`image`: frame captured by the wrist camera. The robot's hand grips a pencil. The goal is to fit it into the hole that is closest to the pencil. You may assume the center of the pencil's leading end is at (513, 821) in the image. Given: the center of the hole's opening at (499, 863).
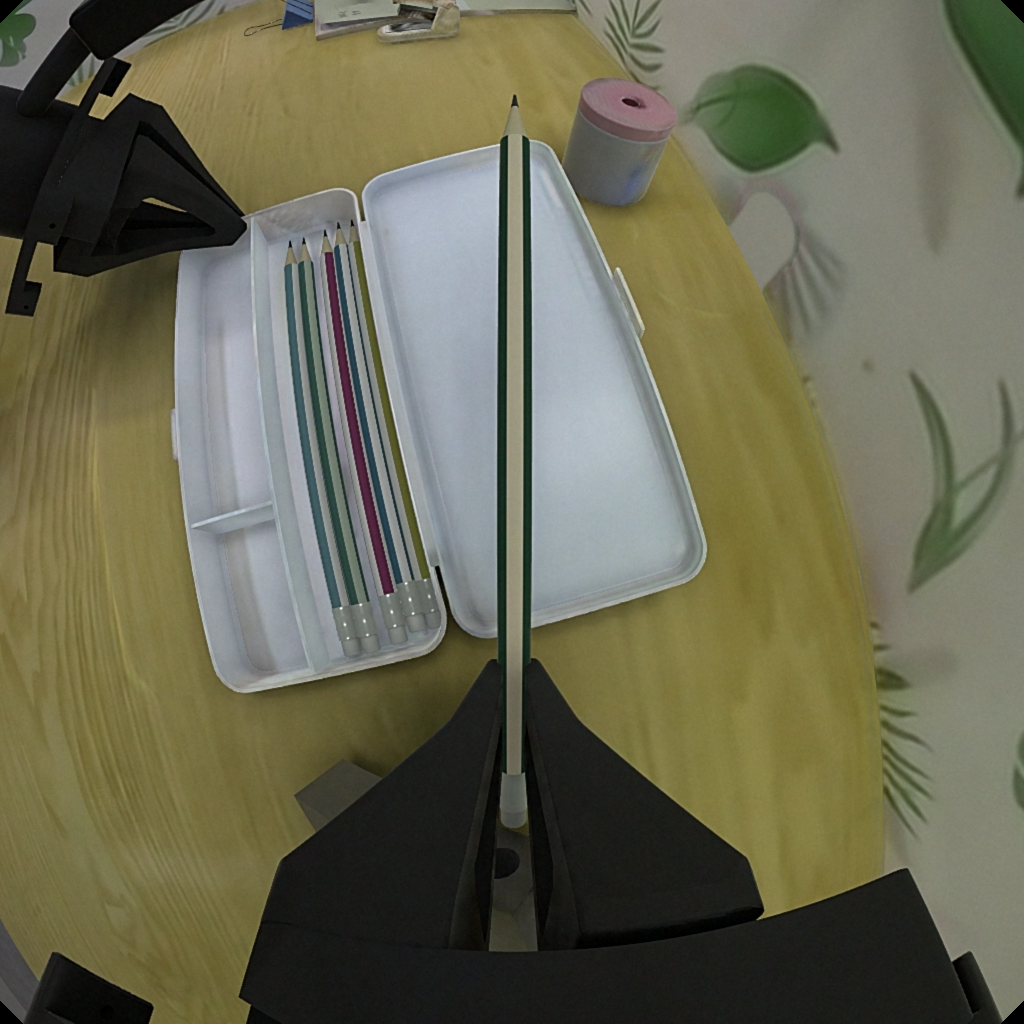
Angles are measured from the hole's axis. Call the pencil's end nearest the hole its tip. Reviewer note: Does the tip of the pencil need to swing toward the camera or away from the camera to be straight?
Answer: The tip needs to swing 4.5° away from the camera.
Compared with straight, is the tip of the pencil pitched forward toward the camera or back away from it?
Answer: The tip is pitched forward toward the camera.
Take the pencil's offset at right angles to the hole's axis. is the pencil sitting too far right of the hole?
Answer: yes
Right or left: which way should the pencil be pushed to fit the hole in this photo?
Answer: It should be pushed to the left.
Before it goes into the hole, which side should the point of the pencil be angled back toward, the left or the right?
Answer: It should be angled back toward the right.
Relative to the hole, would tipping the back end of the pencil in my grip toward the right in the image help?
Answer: No
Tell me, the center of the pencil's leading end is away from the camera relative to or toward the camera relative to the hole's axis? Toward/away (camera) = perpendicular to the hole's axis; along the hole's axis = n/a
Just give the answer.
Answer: Away
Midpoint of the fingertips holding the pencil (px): (513, 677)
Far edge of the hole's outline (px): (494, 848)
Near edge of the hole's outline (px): (504, 878)
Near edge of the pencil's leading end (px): (516, 829)
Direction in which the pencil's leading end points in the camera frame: [0.00, 1.00, 0.07]
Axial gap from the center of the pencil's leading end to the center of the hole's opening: 1.7 mm
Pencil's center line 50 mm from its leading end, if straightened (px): (464, 666)
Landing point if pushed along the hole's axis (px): (514, 825)
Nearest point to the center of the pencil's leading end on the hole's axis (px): (497, 859)
